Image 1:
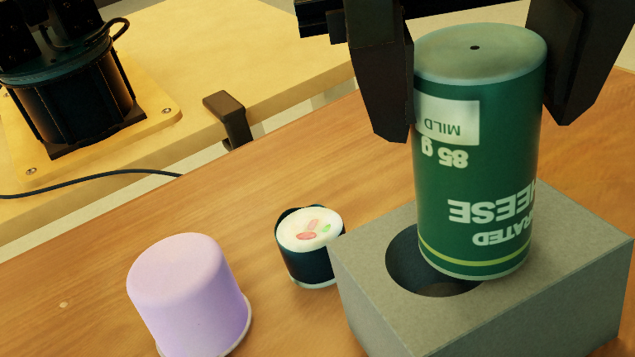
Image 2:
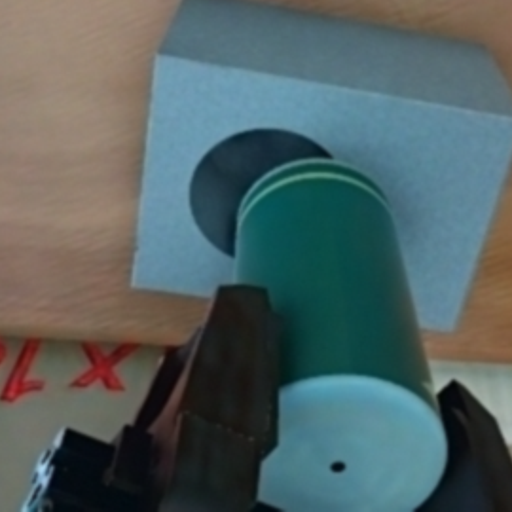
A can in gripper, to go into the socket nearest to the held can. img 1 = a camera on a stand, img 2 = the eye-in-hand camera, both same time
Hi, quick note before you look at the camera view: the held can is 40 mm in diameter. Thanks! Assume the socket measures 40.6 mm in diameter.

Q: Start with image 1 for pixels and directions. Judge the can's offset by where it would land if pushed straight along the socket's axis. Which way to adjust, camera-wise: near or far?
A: Near.
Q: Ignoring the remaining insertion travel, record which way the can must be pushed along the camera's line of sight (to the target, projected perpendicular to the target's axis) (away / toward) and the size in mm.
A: Toward, 4 mm
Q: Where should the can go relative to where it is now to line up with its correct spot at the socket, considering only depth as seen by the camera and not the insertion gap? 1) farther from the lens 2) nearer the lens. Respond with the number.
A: 2
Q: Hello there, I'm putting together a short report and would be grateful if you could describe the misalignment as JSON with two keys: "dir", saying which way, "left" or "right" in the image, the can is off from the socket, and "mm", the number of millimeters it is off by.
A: {"dir": "right", "mm": 13}
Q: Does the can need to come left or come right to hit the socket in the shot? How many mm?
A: Left, 13 mm
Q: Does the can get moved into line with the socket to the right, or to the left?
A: left
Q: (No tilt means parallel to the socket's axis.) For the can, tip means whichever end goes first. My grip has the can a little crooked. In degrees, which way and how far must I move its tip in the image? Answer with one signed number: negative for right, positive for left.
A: -2.7°
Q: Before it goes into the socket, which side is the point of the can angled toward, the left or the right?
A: It's angled toward the left.
